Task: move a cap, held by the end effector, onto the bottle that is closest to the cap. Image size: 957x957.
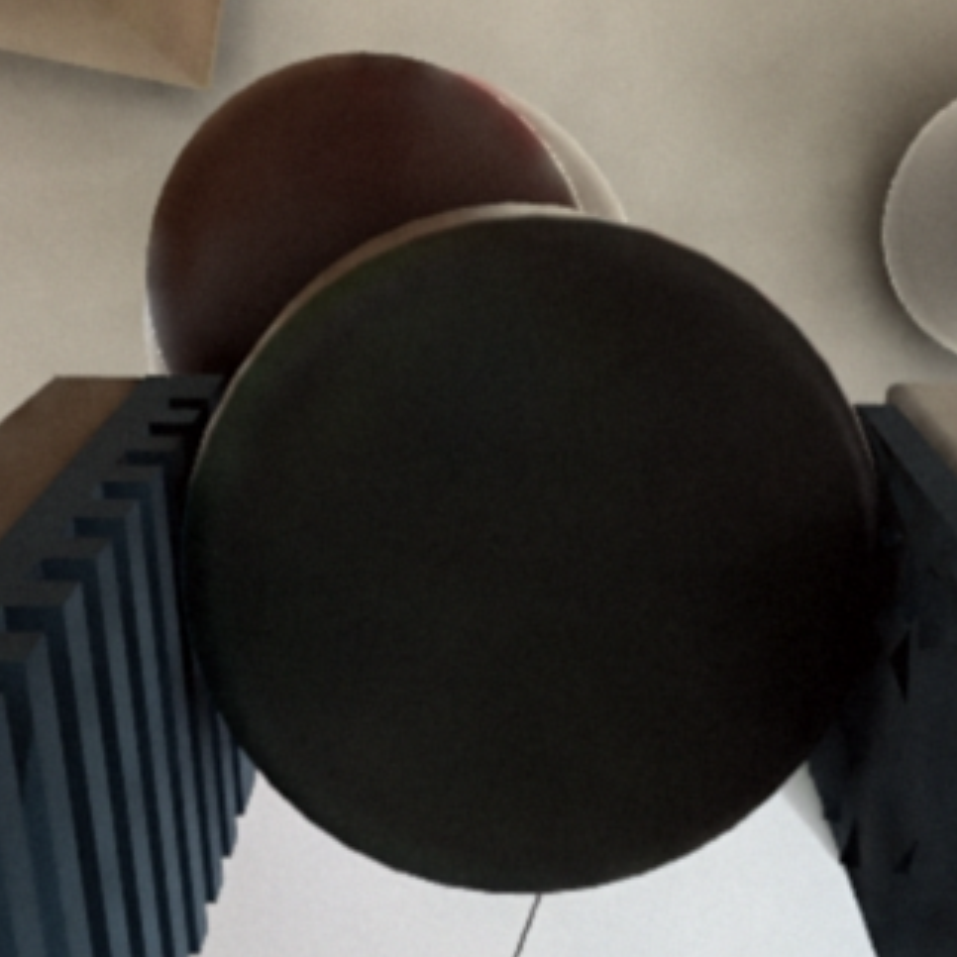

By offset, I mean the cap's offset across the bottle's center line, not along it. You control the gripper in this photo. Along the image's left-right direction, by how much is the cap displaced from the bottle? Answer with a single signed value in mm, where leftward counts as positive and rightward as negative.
-8.0 mm
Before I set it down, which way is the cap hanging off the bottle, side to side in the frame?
Right
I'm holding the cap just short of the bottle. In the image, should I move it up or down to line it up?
up
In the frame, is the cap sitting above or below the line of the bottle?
Below
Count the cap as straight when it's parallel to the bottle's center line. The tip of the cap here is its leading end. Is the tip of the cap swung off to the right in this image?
No.
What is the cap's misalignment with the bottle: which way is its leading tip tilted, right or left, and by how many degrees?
Left, 2.6 degrees
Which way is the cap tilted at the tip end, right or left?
Left
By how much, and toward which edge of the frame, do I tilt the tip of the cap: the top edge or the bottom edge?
8.9° toward the bottom edge
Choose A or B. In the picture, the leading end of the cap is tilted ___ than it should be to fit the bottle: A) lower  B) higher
B
